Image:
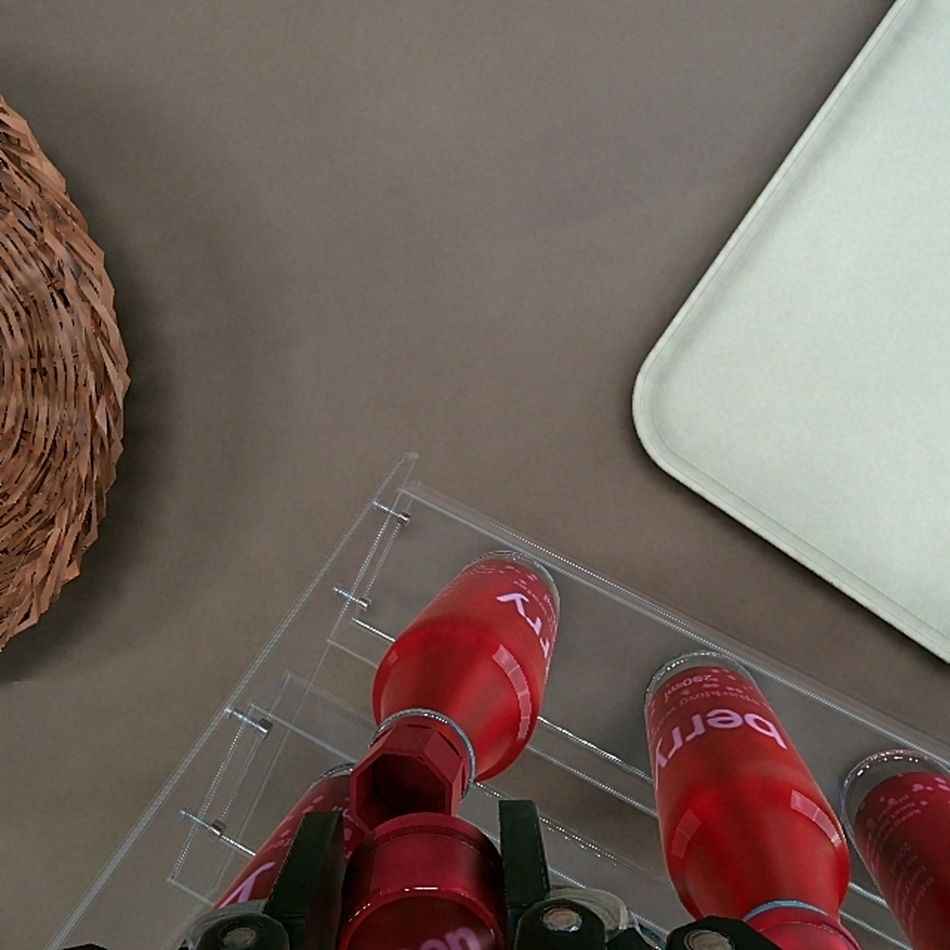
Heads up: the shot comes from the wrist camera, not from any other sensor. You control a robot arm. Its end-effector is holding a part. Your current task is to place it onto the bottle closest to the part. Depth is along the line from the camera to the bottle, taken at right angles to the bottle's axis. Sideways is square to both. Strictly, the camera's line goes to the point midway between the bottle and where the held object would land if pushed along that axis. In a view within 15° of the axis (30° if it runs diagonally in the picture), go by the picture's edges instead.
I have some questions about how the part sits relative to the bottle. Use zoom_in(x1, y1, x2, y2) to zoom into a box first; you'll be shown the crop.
zoom_in(360, 600, 710, 950)
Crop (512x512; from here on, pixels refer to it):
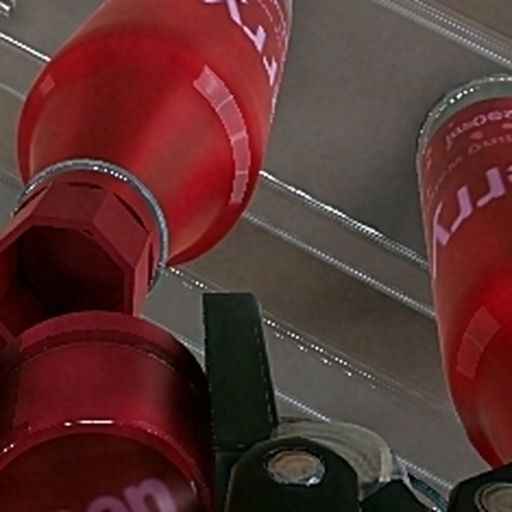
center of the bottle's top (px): (57, 292)
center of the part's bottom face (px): (95, 416)
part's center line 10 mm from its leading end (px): (92, 478)
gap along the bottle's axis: 26.5 mm
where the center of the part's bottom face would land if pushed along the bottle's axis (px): (135, 314)
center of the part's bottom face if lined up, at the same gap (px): (4, 389)

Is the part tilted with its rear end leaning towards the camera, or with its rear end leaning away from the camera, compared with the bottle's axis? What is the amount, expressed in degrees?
3 degrees away

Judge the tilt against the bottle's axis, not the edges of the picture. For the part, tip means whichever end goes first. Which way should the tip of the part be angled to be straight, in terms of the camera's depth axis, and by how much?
Away from the camera, 3°

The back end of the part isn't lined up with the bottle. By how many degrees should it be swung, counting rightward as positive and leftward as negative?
-13°

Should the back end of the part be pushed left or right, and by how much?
Left, 13°
